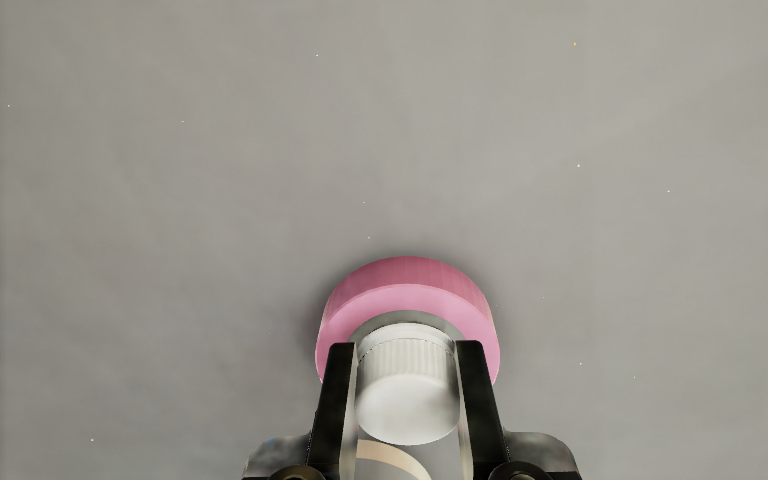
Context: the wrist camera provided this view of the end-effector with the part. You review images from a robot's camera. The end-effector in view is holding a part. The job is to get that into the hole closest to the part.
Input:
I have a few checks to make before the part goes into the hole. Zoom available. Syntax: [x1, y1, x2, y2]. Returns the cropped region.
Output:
[270, 220, 500, 450]
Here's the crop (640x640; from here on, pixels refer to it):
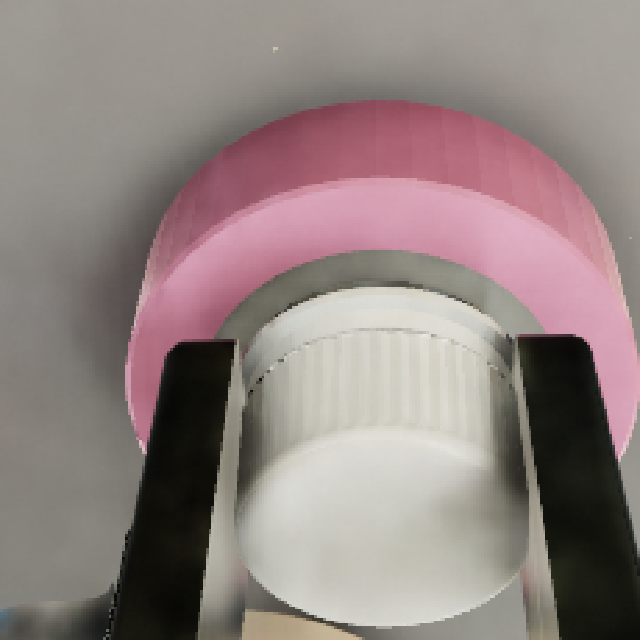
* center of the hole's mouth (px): [381, 399]
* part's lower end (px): [381, 391]
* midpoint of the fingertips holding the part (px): [383, 422]
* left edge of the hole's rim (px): [236, 399]
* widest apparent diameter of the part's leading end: 299 px
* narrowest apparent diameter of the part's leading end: 206 px
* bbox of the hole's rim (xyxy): [236, 279, 527, 508]
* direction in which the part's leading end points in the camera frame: [0.02, -0.57, 0.82]
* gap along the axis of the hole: 9.8 mm
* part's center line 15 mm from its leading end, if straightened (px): [382, 510]
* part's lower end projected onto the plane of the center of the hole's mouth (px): [380, 326]

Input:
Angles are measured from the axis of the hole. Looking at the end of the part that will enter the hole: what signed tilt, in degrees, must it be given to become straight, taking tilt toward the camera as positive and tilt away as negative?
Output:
-8°

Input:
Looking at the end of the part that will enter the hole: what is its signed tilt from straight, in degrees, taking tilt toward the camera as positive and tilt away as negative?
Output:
8°

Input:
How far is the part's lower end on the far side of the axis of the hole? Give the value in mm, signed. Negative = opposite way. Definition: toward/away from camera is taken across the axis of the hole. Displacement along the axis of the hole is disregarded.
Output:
-9.2

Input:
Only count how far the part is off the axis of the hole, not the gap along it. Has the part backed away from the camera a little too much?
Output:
No

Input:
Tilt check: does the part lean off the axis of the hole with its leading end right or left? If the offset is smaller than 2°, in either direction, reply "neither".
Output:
neither
